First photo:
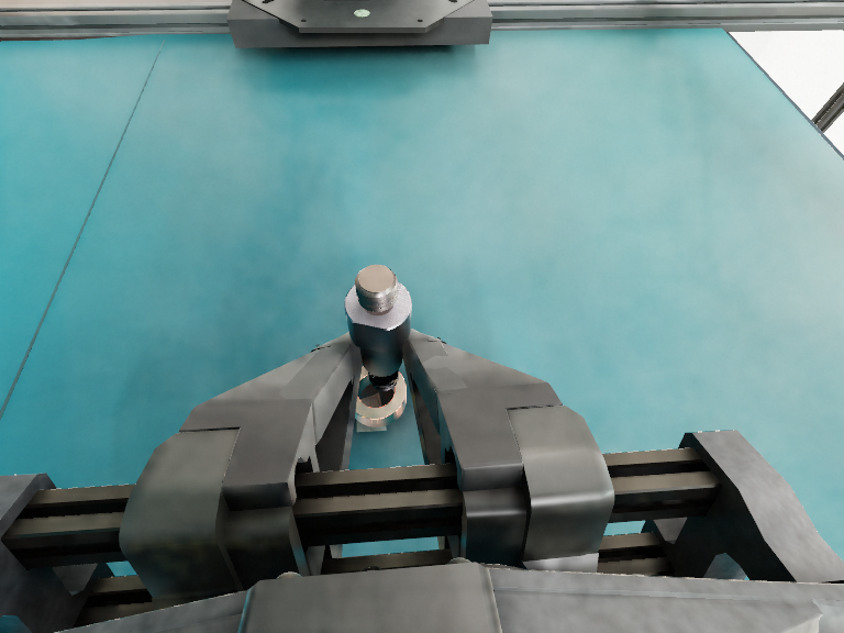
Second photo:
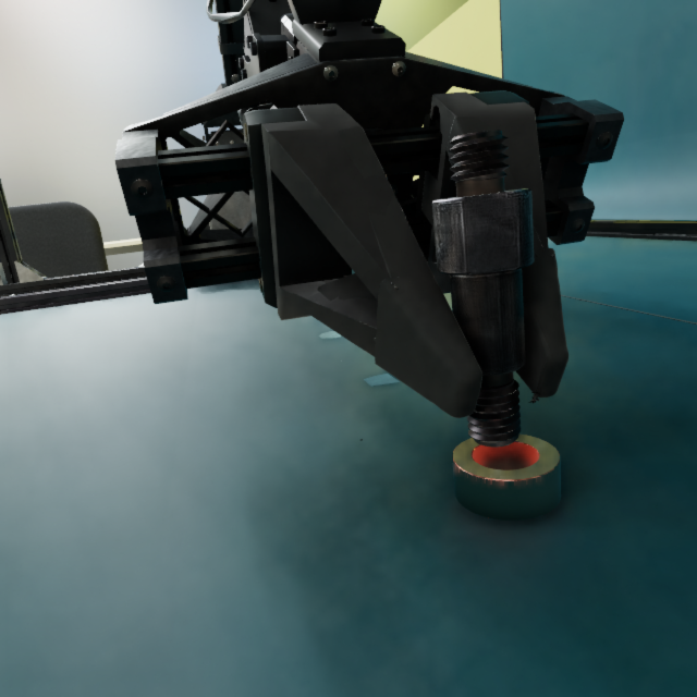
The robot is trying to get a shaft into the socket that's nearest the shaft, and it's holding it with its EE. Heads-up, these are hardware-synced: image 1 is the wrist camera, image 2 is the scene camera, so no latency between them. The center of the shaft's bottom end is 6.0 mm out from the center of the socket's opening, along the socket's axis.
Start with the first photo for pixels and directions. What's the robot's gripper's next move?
Shift the shaft 3.9 mm left and 1.5 mm toward the camera. Then slide it straight in.
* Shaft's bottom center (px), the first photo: (384, 379)
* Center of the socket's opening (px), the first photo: (376, 389)
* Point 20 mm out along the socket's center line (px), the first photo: (372, 368)
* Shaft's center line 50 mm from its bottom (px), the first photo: (379, 312)
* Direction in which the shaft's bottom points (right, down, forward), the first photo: [-0.04, 0.53, 0.84]
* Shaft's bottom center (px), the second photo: (493, 437)
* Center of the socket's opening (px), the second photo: (504, 454)
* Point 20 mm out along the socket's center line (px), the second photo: (501, 375)
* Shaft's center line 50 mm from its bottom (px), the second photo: (480, 218)
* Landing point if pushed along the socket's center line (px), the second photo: (494, 460)
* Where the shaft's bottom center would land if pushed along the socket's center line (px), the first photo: (385, 385)
